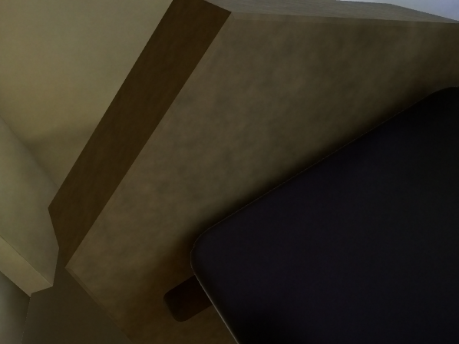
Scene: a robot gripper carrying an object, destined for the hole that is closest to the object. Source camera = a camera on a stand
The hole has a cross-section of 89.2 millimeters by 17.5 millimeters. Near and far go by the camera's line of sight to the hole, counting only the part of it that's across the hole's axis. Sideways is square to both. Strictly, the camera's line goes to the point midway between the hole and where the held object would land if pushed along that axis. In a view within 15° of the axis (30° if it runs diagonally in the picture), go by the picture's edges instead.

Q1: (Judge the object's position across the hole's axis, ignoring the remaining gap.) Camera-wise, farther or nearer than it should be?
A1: Nearer
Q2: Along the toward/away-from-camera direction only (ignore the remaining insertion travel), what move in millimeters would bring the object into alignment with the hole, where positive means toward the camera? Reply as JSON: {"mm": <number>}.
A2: {"mm": -14.7}
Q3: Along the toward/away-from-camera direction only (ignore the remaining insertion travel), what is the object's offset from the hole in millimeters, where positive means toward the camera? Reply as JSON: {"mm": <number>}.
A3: {"mm": 14.7}
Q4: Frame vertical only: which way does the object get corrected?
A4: Toward the bottom
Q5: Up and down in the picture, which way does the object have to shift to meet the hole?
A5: Down
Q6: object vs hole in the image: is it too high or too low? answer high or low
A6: high
